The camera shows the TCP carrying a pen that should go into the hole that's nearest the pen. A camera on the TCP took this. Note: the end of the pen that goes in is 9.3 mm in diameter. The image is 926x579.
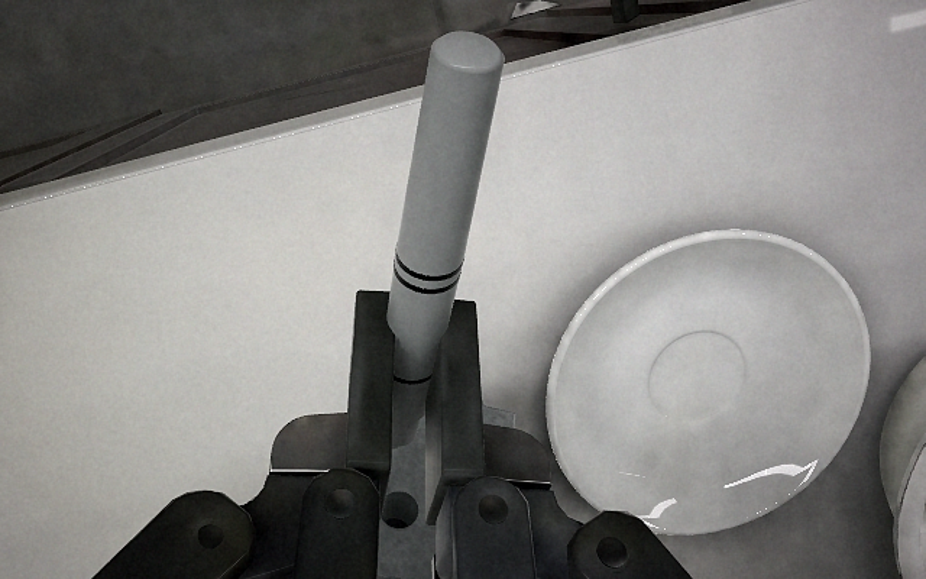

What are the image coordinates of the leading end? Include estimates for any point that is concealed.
(393, 446)

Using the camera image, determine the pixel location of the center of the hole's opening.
(398, 509)

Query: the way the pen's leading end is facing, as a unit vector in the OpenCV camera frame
[-0.15, 0.67, 0.73]

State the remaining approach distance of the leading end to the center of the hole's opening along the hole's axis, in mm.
33.3 mm

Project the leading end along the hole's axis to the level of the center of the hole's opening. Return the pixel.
(382, 508)

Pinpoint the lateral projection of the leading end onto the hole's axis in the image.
(412, 447)

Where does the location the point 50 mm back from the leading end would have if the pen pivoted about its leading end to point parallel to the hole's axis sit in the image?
(417, 310)

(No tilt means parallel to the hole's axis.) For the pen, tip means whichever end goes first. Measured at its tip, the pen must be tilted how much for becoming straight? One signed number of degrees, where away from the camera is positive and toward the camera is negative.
+2°
